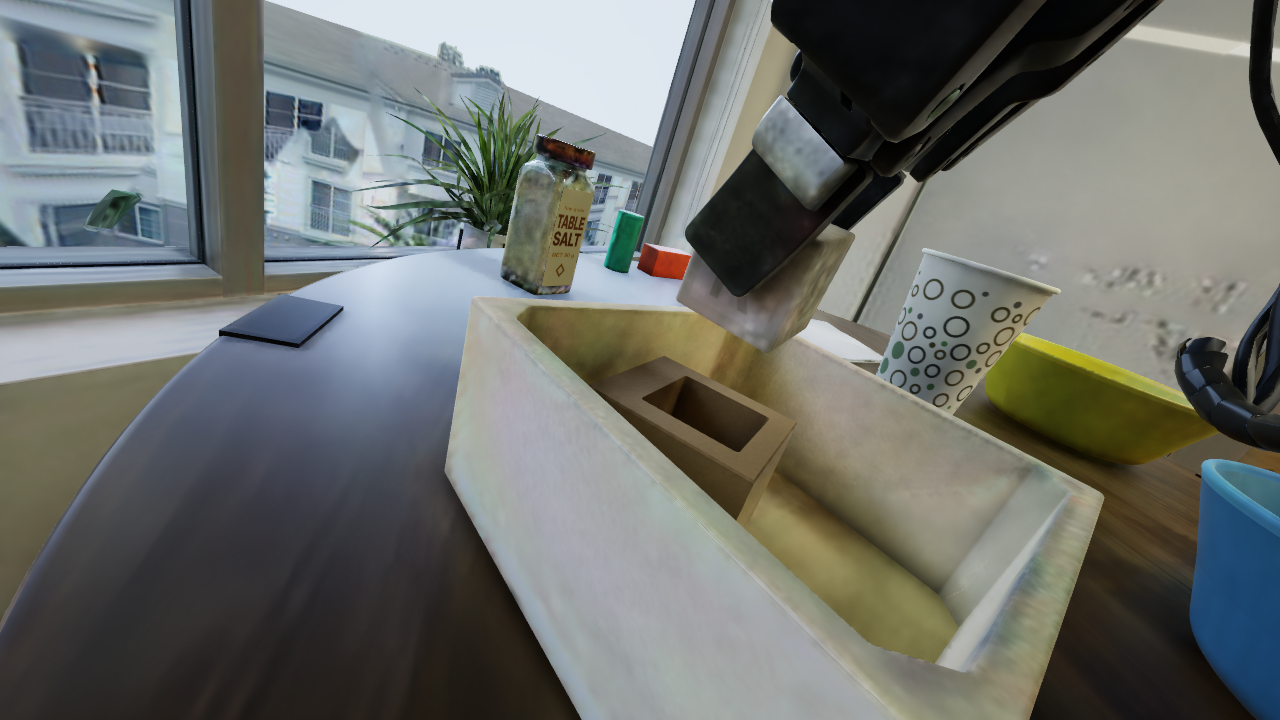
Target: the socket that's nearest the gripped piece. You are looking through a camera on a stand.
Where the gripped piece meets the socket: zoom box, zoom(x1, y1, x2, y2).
zoom(550, 240, 810, 500)
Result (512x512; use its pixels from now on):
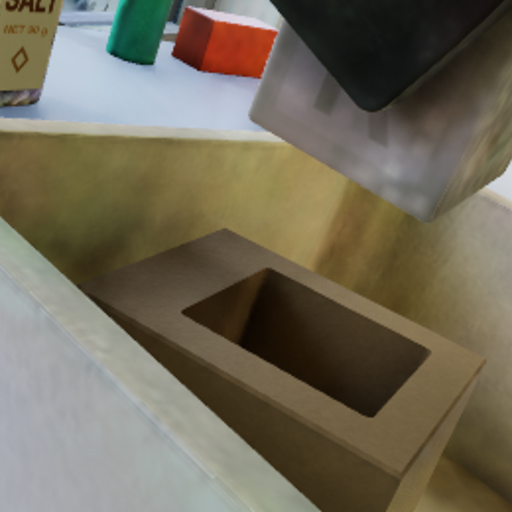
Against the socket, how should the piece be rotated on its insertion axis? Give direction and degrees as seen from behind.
Anticlockwise 4°
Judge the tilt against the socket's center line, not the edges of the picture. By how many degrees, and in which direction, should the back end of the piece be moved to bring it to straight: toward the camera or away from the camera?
9°, away from the camera
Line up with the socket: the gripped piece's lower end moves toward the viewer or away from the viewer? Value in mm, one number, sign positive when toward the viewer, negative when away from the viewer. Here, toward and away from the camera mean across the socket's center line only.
1.2
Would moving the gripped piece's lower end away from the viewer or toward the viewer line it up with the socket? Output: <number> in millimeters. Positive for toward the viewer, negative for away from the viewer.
1.2
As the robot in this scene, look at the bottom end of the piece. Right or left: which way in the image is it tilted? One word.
left
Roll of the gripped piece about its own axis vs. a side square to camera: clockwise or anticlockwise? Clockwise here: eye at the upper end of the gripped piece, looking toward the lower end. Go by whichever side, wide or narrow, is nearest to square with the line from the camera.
clockwise
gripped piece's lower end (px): [378, 149]
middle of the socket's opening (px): [312, 332]
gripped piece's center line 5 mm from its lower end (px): [392, 119]
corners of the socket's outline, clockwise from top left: [178, 312], [267, 266], [433, 351], [371, 420]
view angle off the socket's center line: 66 degrees
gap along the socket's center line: 30.5 mm
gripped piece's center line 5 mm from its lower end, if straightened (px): [391, 117]
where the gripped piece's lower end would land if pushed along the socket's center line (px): [307, 327]
